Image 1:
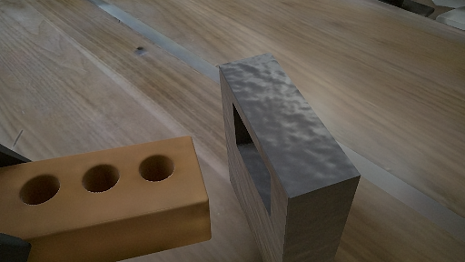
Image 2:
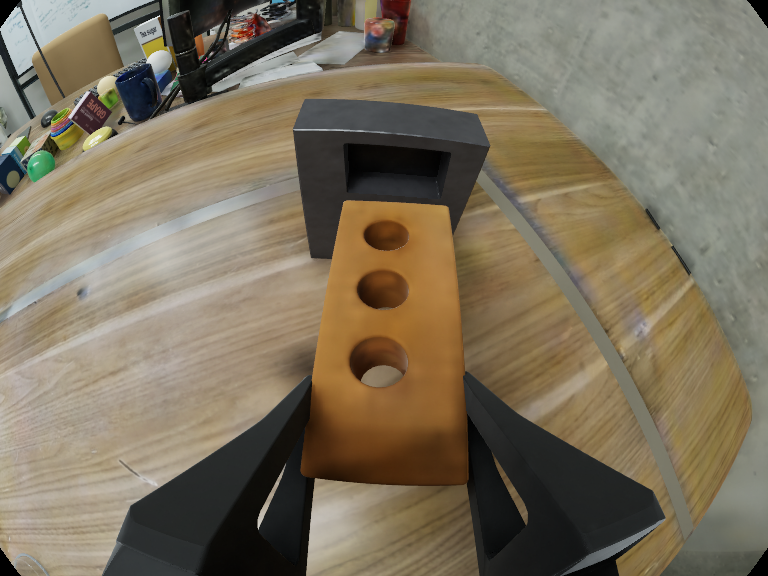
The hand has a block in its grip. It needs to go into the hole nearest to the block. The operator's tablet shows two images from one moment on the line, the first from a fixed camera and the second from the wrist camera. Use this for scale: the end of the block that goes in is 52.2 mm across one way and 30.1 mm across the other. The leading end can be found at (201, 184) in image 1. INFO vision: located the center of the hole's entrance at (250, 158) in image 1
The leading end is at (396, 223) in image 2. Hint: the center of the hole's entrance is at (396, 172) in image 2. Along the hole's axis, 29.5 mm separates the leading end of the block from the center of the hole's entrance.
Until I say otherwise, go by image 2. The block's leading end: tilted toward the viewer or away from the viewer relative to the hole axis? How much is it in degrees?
5° away

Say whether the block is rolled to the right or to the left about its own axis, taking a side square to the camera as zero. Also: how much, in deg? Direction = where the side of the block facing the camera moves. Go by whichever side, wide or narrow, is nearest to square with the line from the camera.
1° right

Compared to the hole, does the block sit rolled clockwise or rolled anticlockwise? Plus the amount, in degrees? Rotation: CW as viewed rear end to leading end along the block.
5° anticlockwise

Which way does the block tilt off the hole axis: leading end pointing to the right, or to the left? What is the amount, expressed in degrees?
3° right

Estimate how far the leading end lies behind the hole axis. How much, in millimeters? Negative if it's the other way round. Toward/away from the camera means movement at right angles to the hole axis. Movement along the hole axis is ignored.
8.9

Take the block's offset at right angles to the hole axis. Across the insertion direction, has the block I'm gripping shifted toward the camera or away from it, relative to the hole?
It has shifted away from the camera.

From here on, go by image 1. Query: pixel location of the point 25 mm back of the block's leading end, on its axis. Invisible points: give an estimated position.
(155, 193)

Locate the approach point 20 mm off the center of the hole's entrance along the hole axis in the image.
(216, 168)

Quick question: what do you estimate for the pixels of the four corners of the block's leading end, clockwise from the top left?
(191, 134), (210, 203), (212, 240), (194, 170)

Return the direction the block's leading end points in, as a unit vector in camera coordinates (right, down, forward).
[0.97, -0.16, 0.20]

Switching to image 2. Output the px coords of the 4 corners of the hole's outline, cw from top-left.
(343, 143), (455, 153), (440, 199), (343, 192)

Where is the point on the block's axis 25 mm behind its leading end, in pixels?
(395, 262)

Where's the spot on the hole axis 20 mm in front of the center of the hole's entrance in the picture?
(397, 198)

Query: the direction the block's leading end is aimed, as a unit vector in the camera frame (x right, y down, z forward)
[0.06, -0.82, 0.56]

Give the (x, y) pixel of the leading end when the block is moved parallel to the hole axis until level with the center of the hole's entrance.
(395, 184)

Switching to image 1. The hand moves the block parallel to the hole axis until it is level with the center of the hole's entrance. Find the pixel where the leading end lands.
(251, 169)

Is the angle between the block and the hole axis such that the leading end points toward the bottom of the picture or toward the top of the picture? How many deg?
6° down
